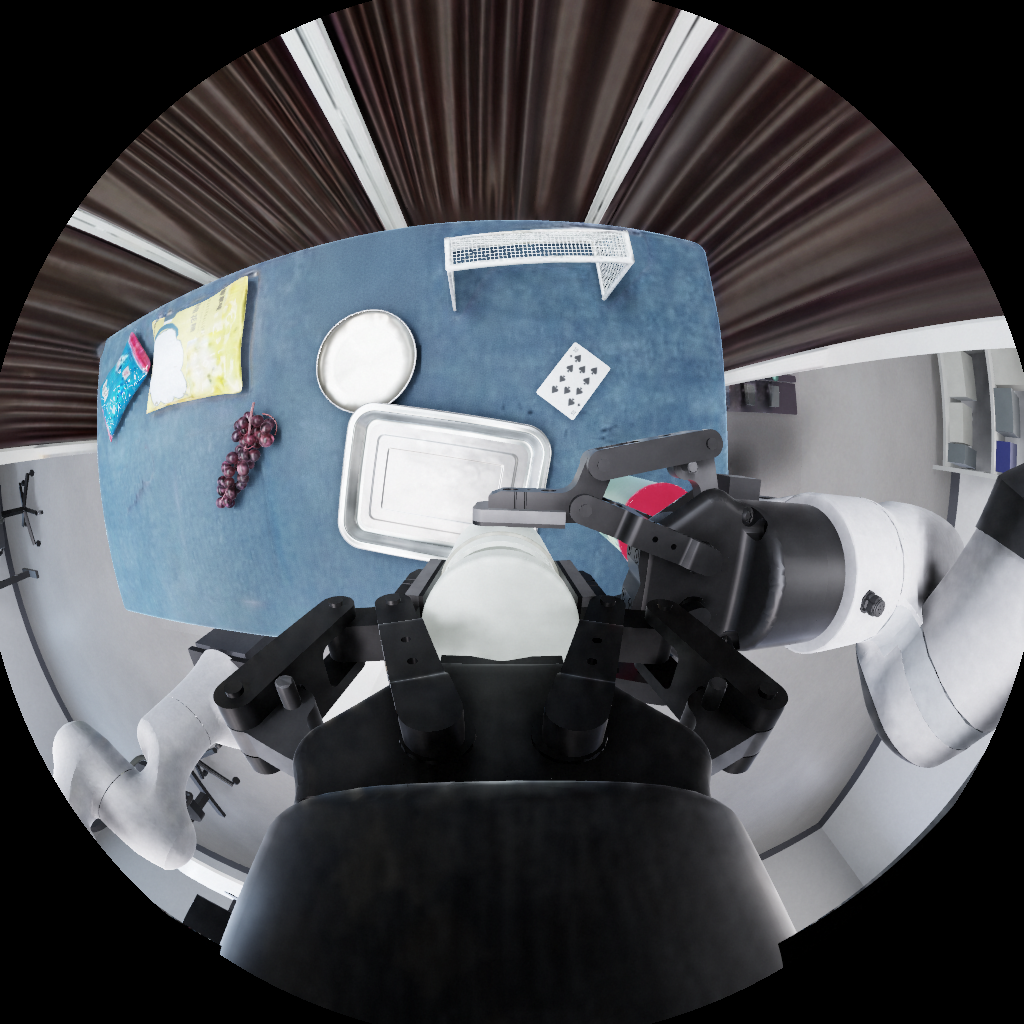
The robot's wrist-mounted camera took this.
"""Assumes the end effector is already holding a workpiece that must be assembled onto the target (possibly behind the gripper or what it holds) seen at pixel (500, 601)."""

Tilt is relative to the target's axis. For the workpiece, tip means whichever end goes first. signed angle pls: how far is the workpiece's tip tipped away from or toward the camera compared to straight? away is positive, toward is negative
+4.7°
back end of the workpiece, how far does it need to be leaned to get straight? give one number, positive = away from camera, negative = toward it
+4.7°
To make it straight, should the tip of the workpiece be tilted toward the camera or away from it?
The tip should be tilted 4.7° toward the camera.
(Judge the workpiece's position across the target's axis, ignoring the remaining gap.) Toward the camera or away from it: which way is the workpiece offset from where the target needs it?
Away
